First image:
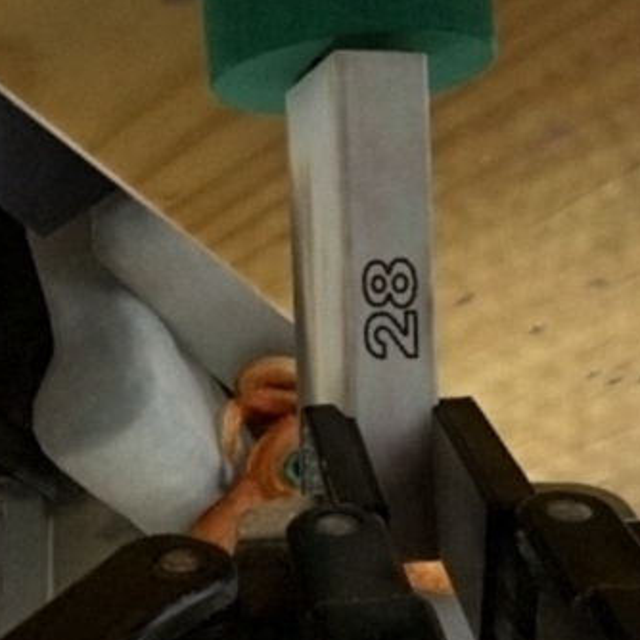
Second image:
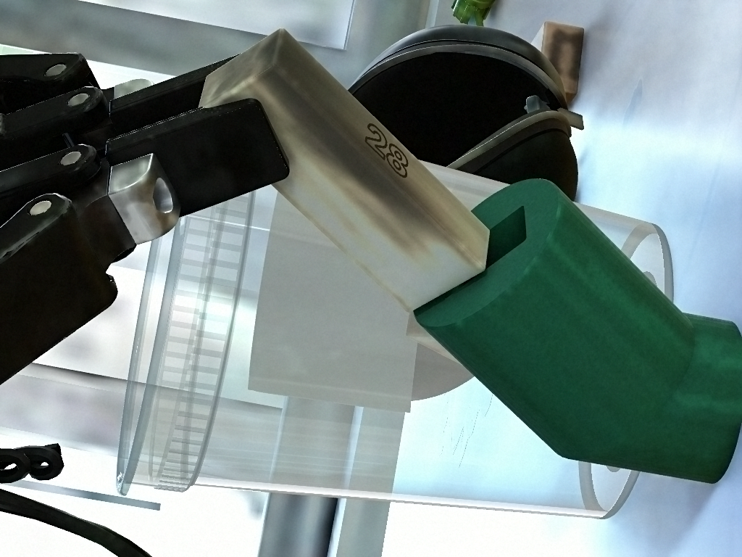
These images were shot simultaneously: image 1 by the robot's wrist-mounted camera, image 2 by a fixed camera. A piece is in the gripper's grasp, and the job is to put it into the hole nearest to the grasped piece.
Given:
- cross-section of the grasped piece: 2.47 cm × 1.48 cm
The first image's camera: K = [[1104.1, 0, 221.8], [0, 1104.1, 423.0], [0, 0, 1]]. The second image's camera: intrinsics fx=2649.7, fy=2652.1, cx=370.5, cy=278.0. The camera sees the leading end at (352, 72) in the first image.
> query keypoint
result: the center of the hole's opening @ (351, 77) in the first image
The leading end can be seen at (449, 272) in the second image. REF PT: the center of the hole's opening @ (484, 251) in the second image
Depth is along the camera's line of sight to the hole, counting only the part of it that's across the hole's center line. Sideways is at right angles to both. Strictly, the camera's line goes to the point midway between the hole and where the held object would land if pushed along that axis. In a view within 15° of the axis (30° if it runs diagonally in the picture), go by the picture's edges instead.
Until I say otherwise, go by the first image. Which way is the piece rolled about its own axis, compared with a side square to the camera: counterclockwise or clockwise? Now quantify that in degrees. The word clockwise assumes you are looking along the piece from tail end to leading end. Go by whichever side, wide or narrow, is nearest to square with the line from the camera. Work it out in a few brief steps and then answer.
Across its leading end, its midline runs from (306, 71) to (396, 73)
Square to the camera, that would run from (304, 76) to (400, 69)
So it's rolled about 21° clockwise
Answer: clockwise, 21°
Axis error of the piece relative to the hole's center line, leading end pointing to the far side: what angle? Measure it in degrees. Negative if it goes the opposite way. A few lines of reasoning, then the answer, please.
If it were straight, the piece would be seen about 75° from end-on
It's seen about 75° from end-on
Its tail end leans 75 - 75 = 0°
Answer: 0
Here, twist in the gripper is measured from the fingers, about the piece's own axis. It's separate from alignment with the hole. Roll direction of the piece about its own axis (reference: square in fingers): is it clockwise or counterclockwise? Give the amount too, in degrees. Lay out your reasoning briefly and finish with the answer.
Across its leading end, its midline runs from (306, 71) to (396, 73)
Square in the fingers, that would run from (304, 74) to (399, 70)
So it's rolled about 12° clockwise
Answer: clockwise, 12°
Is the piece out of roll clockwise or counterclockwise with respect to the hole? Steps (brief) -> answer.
Across its leading end, its midline runs from (306, 71) to (396, 73)
Matched to the hole, that would run from (304, 74) to (399, 71)
So it's rolled about 11° clockwise
Answer: clockwise
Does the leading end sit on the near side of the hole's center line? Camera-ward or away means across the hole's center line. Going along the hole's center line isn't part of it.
yes
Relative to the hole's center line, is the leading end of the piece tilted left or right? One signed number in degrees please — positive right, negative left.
+3
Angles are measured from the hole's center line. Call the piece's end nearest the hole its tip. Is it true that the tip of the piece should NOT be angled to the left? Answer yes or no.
no
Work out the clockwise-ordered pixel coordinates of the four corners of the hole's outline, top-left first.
(314, 57), (415, 49), (382, 95), (294, 102)
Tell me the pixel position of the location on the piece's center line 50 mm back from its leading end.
(363, 394)
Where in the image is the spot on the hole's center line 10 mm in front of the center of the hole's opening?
(356, 138)
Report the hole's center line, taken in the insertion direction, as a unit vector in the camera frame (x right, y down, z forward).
[-0.09, -1.00, -0.03]
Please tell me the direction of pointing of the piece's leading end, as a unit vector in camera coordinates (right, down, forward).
[-0.04, -1.00, -0.04]
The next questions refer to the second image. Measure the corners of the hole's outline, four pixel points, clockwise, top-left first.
(443, 263), (523, 204), (526, 239), (444, 299)
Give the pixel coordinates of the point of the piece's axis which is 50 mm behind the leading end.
(311, 140)
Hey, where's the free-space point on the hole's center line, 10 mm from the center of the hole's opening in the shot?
(457, 225)
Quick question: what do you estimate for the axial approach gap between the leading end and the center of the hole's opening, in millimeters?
1.8 mm
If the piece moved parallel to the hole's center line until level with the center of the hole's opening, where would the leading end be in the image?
(454, 277)
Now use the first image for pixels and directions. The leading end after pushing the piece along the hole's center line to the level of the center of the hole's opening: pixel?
(350, 60)
